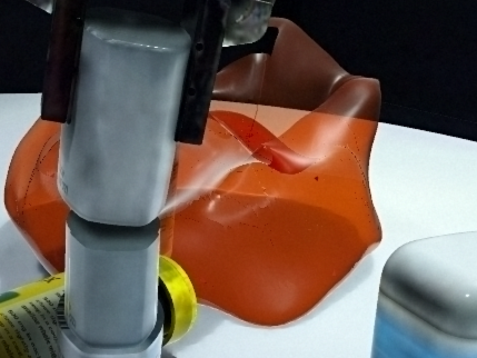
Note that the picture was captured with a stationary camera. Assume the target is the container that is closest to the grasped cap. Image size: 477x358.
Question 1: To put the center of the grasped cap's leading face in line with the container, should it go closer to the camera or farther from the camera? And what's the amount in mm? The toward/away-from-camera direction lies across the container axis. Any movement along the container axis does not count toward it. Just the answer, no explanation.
closer, 10.7 mm
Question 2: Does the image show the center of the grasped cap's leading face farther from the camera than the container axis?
yes
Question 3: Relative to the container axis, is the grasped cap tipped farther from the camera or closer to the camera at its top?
closer
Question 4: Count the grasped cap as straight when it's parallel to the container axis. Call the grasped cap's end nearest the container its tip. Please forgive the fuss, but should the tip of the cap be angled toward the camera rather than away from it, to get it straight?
Yes
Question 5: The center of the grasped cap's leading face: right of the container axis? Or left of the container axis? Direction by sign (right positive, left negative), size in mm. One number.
-0.9
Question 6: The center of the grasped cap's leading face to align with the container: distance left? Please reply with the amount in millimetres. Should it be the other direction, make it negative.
-0.9
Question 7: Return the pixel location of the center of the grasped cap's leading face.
[112, 188]
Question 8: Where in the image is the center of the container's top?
[114, 220]
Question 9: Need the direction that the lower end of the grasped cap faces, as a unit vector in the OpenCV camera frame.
[-0.18, 0.88, 0.44]
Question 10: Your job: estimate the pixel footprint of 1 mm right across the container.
3.7
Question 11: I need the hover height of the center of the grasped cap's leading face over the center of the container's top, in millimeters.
5.4 mm
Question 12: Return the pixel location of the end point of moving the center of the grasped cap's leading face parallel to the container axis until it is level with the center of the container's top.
[111, 206]
